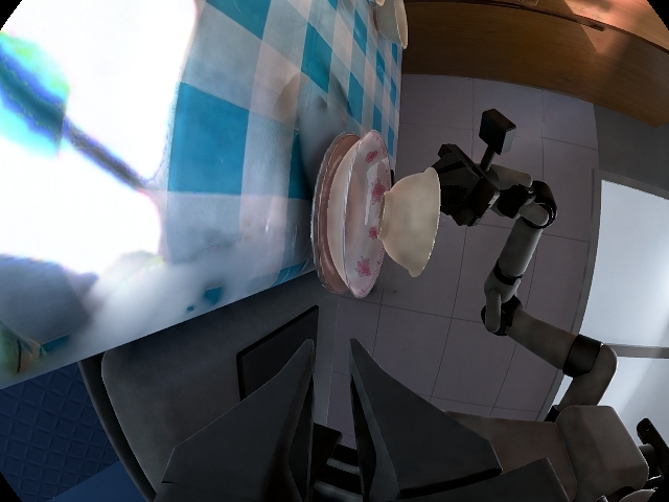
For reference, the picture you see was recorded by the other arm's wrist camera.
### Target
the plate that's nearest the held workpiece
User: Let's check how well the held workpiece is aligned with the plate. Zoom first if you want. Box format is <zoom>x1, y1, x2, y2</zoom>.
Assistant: <zoom>250, 100, 550, 400</zoom>
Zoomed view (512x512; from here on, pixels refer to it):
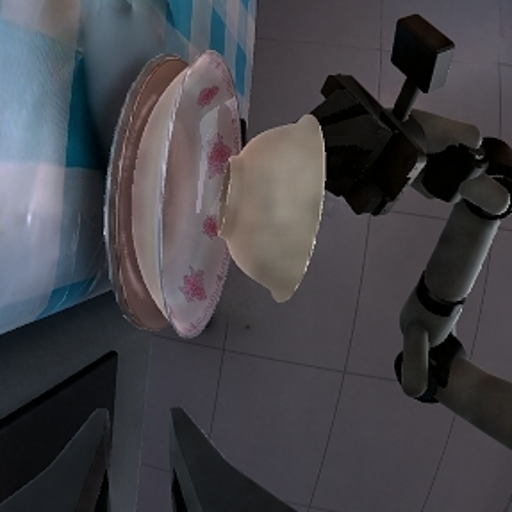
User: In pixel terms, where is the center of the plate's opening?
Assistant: [211, 193]
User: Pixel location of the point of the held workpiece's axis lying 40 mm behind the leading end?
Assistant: [288, 207]
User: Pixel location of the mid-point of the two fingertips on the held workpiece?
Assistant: [270, 147]
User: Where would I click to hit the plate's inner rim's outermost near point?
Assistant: [163, 189]
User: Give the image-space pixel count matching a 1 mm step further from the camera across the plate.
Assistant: 0.4
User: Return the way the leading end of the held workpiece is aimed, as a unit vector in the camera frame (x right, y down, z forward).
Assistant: [-0.99, -0.15, 0.05]
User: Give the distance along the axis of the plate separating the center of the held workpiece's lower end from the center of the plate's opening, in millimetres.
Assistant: 11 mm
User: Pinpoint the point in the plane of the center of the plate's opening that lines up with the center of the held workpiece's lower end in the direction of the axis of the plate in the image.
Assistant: [207, 194]
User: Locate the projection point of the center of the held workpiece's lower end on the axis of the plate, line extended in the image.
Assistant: [227, 195]
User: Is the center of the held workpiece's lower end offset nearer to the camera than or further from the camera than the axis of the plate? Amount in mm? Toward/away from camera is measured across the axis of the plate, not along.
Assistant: Hard to tell from this view: probably between 20 mm nearer and 1 mm nearer. A closer look or another angle would help.
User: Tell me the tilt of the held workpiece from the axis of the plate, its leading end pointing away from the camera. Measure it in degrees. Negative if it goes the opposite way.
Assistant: -19
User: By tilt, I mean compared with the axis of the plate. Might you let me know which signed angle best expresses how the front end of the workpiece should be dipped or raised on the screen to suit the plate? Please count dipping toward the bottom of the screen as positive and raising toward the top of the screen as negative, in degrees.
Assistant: +3°
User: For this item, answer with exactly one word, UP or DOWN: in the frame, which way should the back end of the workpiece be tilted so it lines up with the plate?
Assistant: UP
